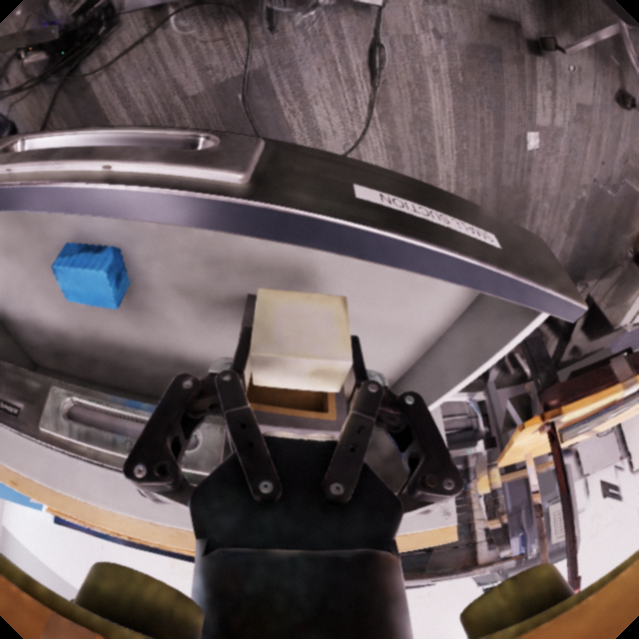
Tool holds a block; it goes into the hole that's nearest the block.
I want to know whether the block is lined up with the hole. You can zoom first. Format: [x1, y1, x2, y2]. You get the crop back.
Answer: [220, 280, 400, 460]
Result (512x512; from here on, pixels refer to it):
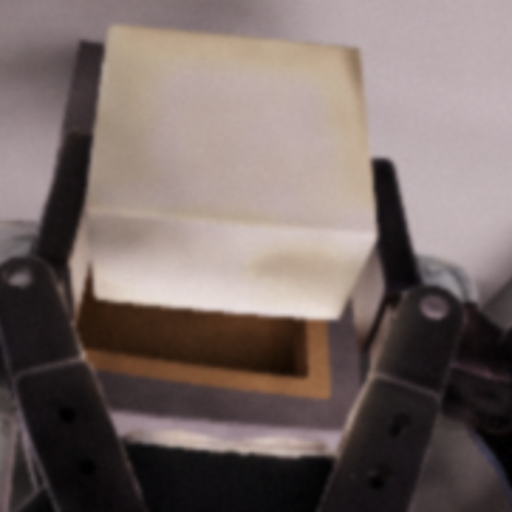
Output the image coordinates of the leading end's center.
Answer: (219, 221)
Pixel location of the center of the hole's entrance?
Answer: (196, 275)
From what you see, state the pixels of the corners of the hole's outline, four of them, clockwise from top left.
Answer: (95, 176), (305, 209), (307, 378), (71, 350)
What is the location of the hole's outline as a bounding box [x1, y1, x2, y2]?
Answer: [71, 176, 307, 378]
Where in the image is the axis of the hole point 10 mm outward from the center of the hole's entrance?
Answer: (204, 257)
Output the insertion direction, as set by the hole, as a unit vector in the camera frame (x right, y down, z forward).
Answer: [-0.27, 0.60, 0.75]
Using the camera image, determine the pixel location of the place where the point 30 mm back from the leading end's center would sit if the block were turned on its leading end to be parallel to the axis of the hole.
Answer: (250, 146)
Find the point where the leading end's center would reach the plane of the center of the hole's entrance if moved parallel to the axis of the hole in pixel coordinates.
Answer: (200, 267)
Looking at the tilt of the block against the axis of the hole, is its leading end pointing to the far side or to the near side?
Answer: far side
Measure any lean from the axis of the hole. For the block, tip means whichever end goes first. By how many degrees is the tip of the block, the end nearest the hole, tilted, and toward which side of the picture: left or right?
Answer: 6° to the right
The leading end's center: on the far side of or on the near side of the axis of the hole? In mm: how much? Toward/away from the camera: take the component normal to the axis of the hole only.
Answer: far side, 2.5 mm
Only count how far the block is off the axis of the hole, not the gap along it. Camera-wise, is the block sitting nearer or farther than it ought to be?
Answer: farther
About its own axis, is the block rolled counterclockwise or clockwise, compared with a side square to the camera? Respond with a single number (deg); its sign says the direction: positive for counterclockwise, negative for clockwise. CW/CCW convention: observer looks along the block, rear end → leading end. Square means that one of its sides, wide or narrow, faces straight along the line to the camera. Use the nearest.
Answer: +7
